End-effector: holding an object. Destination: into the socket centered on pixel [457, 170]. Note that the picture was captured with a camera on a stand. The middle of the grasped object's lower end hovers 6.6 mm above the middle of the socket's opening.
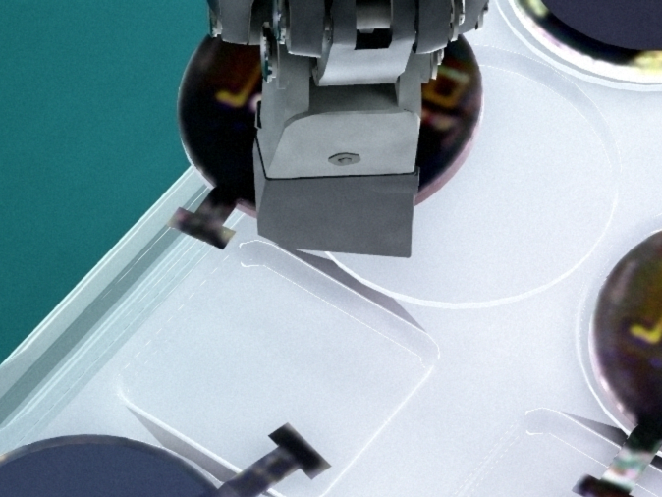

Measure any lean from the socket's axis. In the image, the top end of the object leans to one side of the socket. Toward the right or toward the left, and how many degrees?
Toward the left, 5.3°

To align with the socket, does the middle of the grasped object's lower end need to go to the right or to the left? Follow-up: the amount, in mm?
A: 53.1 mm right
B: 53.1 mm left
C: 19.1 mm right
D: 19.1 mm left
C

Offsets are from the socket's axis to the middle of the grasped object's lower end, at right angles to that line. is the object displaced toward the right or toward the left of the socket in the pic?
toward the left

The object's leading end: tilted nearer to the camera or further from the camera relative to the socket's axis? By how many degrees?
Further, 1.4 deg

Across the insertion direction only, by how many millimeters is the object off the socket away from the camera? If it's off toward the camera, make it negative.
+5.6 mm

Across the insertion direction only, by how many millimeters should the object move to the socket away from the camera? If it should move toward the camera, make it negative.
-5.6 mm
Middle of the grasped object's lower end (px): (331, 109)
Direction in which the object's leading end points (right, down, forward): [0.05, 0.56, 0.83]
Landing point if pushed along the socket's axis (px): (330, 136)
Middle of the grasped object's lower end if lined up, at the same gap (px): (458, 142)
